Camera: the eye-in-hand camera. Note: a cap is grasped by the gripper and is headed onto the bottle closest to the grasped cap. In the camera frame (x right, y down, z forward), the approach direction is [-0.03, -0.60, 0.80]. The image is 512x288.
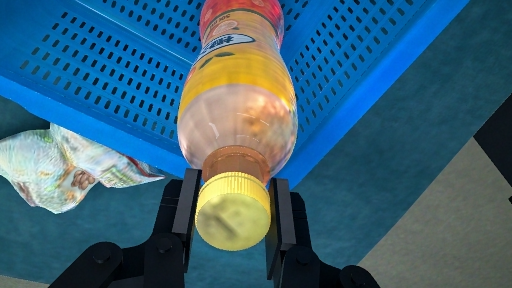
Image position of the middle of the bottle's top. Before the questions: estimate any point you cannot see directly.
[235, 192]
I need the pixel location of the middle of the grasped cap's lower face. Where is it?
[233, 202]
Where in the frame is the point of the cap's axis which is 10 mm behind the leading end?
[233, 217]
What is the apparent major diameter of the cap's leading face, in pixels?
73 px
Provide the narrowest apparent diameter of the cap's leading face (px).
59 px
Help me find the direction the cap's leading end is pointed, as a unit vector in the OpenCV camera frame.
[-0.04, -0.47, 0.88]
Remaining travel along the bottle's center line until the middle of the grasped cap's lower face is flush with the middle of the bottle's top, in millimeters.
8.1 mm
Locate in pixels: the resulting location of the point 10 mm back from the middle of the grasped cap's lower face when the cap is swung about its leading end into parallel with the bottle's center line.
[233, 220]
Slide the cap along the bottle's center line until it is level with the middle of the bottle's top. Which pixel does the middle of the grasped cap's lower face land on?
[234, 189]
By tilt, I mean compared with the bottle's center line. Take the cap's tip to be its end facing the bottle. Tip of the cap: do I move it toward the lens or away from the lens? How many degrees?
Toward the lens, 8.9°
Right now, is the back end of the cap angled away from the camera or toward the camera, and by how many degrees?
Toward the camera, 8.9 degrees
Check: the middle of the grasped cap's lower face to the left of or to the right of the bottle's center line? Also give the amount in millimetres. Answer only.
Left, 0.5 mm
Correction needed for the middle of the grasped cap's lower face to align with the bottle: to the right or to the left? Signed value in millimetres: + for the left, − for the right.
-0.5
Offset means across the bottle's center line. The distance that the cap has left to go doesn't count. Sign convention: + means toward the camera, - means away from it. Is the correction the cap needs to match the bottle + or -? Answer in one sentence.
The correction is -.
